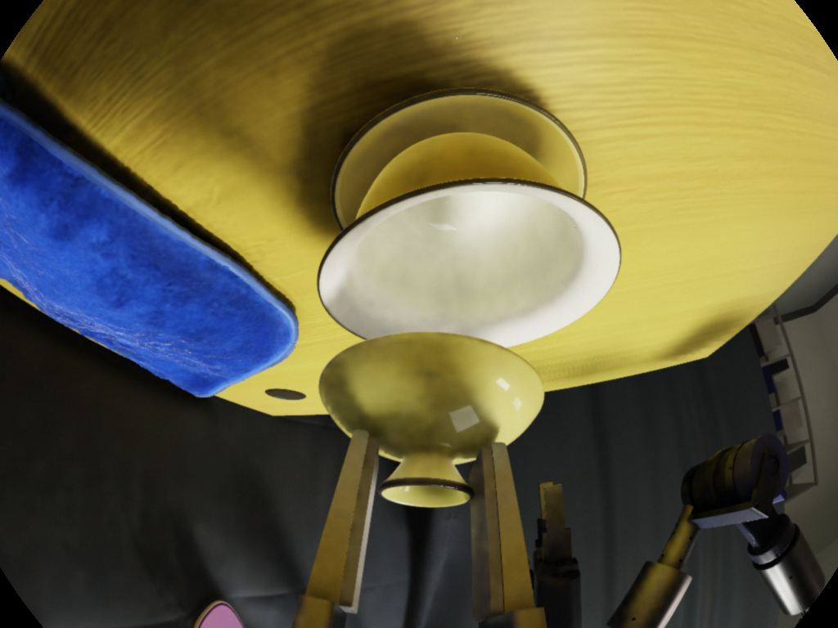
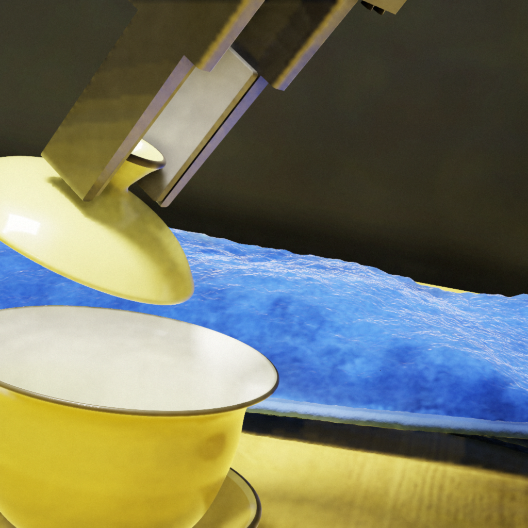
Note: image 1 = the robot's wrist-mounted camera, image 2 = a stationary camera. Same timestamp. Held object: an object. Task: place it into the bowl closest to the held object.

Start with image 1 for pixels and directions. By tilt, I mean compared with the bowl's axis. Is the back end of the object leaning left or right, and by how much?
Left, 4°
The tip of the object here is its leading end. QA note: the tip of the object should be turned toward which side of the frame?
Left
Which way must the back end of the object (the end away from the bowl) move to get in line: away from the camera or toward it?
Away from the camera
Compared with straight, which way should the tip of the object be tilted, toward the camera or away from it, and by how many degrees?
Toward the camera, 18°
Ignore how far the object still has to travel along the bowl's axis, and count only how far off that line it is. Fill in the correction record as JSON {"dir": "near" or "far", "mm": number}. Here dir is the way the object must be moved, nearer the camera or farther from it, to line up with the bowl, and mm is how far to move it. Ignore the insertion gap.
{"dir": "near", "mm": 24.5}
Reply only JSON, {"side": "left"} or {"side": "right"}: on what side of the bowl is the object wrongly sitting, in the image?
{"side": "left"}
